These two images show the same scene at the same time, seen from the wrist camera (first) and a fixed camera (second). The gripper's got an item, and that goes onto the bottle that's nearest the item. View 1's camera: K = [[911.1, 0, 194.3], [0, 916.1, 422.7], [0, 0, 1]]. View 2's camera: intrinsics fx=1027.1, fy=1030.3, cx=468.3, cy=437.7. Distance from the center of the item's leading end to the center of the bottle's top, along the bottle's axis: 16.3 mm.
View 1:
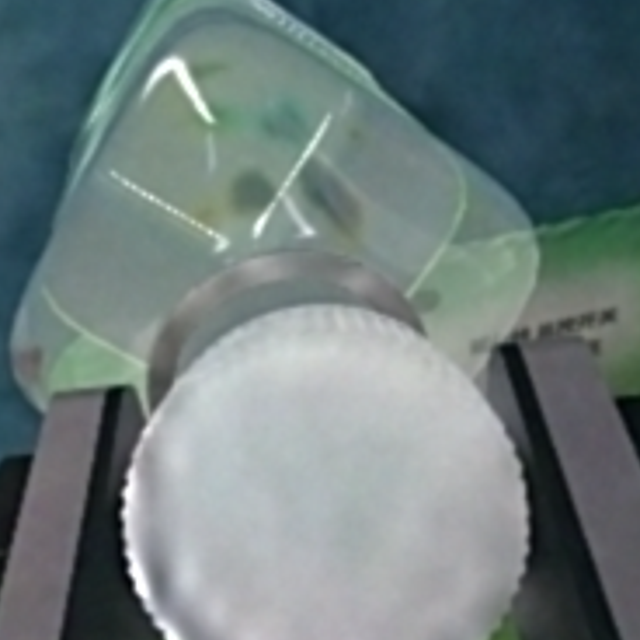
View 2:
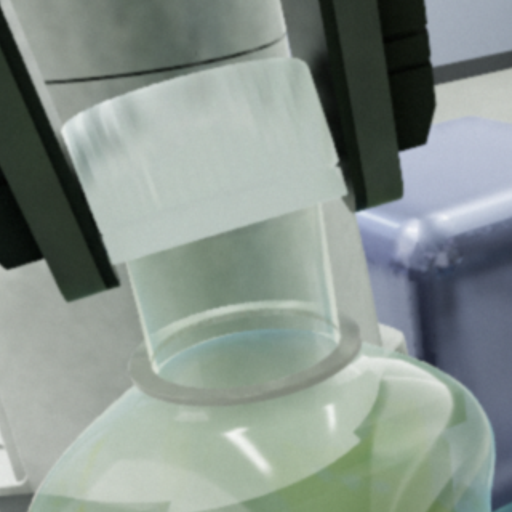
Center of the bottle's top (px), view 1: (289, 390)
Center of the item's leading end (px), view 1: (320, 472)
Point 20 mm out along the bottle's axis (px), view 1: (316, 492)
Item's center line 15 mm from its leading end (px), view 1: (320, 525)
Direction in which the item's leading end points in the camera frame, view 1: [0.13, -0.23, 0.96]
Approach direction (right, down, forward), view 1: [-0.03, -0.50, 0.87]
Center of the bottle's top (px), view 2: (246, 344)
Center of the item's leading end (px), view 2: (231, 229)
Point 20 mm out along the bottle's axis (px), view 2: (219, 202)
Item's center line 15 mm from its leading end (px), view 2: (191, 113)
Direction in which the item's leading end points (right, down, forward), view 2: [0.28, 0.93, 0.25]
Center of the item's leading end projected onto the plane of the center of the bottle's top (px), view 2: (252, 343)
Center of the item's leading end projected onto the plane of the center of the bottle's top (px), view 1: (297, 391)
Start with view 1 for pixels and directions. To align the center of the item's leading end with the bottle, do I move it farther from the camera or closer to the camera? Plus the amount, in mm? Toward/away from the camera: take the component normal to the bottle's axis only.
Closer, 0.4 mm
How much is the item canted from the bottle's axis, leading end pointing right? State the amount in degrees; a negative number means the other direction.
4
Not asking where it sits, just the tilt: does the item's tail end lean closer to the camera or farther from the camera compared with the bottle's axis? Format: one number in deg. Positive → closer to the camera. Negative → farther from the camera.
18
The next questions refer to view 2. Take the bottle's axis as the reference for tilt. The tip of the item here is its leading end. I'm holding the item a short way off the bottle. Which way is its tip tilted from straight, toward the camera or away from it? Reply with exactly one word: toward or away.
toward
